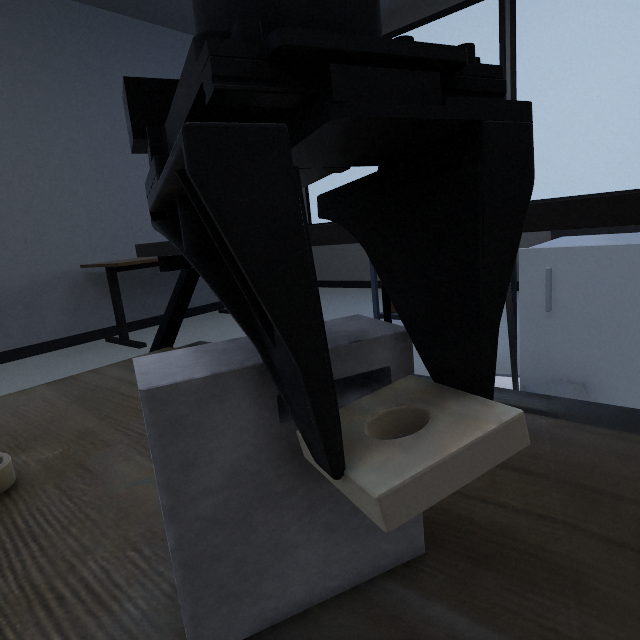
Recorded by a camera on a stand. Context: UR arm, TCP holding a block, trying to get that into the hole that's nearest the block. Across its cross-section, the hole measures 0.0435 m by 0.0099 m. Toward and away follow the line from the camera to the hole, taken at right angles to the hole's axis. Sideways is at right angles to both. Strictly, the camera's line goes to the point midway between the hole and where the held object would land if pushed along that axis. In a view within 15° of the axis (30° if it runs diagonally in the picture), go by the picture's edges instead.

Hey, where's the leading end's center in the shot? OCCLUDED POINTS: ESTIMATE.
(359, 413)
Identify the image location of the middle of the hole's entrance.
(338, 393)
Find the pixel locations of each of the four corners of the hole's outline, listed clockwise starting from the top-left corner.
(276, 394), (390, 365), (392, 391), (279, 423)
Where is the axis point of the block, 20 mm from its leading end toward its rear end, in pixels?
(395, 432)
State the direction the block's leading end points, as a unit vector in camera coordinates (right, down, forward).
[-0.40, -0.08, 0.91]
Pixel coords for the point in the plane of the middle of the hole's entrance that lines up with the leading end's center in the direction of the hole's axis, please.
(338, 399)
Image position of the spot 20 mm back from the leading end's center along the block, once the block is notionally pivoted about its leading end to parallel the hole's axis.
(396, 437)
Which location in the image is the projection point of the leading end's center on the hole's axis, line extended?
(359, 406)
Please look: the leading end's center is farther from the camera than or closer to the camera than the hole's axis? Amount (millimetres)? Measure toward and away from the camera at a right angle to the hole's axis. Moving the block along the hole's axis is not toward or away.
1 mm farther
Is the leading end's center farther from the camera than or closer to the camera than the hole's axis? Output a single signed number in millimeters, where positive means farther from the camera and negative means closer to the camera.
1
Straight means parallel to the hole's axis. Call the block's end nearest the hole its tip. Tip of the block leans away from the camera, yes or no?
Yes
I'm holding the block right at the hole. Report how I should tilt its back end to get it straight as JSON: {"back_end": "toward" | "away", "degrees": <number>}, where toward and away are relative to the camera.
{"back_end": "away", "degrees": 3}
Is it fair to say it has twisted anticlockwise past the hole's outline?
Yes
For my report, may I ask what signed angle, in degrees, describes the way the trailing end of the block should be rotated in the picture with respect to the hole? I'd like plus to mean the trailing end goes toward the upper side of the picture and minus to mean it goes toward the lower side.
-2°
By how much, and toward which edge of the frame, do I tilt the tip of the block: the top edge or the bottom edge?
2° toward the top edge
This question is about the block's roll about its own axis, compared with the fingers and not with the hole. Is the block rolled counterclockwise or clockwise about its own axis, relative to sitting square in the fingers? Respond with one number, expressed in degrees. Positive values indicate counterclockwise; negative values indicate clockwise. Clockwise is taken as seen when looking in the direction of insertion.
11
